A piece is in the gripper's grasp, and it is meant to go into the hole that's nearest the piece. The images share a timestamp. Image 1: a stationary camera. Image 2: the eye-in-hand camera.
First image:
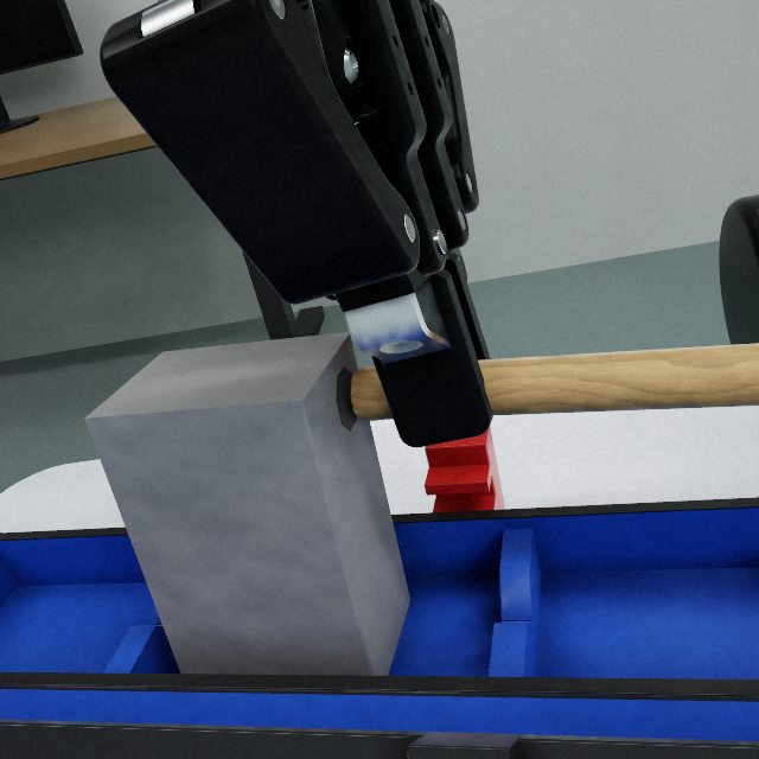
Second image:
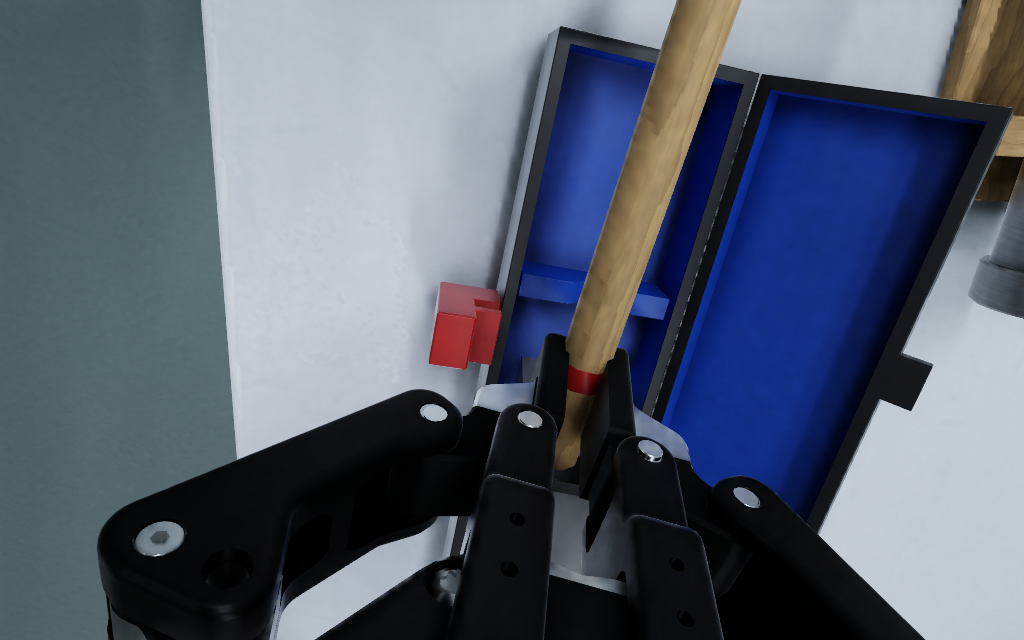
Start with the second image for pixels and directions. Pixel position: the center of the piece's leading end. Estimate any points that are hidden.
x=551, y=457
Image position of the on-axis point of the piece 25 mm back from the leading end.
x=579, y=376
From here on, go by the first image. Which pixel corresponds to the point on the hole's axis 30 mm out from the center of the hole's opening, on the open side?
x=470, y=388
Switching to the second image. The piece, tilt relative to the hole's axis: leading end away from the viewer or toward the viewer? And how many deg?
Toward, 1°
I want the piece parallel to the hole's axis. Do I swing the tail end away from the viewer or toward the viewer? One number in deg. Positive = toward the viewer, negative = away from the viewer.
1
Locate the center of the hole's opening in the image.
x=568, y=467
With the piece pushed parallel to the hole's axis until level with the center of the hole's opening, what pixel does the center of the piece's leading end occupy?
x=550, y=461
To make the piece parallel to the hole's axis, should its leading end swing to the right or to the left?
Right
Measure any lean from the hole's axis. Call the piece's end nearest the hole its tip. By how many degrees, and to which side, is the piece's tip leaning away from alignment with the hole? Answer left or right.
3 degrees, left
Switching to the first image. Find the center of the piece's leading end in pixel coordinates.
x=358, y=394
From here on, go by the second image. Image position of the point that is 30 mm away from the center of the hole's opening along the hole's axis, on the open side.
x=597, y=368
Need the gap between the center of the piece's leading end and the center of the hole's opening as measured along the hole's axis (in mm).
1.2 mm
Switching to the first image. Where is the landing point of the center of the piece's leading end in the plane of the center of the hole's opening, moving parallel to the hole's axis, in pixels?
x=353, y=394
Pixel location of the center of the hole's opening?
x=347, y=399
